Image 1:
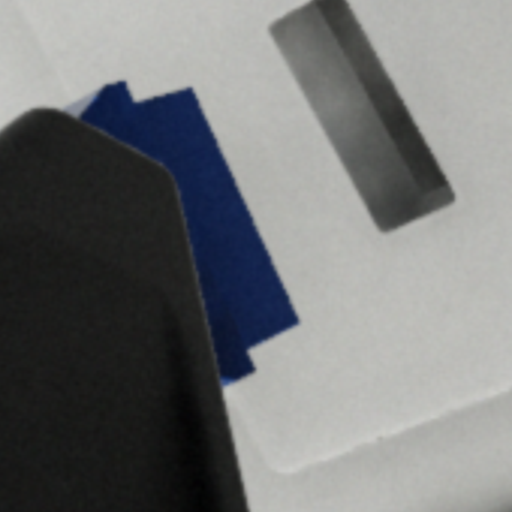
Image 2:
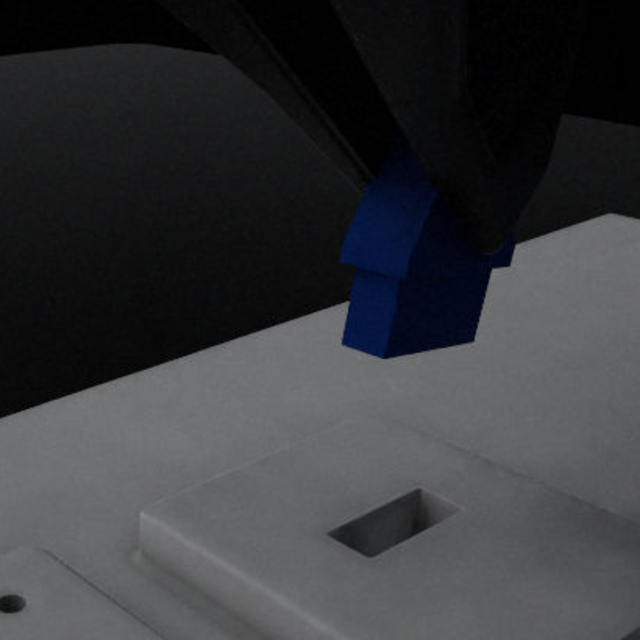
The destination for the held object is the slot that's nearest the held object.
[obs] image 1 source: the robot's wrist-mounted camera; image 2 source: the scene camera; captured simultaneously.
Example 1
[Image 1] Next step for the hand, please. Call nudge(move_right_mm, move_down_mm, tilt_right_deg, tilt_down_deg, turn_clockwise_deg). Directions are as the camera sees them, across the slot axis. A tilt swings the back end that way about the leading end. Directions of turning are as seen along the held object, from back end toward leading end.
nudge(1.7, -1.4, 6, 6, 0)
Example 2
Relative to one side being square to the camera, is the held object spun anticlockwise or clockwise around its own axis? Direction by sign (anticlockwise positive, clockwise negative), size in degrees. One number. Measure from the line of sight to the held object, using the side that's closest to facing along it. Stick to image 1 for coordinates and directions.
4
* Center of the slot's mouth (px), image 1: (359, 110)
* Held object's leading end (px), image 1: (210, 220)
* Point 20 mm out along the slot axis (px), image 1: (259, 185)
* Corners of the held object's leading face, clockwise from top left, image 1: (125, 122), (191, 86), (300, 323), (230, 354)
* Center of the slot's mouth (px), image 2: (396, 520)
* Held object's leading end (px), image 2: (409, 343)
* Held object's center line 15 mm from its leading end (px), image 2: (436, 217)
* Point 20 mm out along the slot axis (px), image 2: (419, 383)
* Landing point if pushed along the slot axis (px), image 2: (382, 514)
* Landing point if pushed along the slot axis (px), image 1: (339, 124)
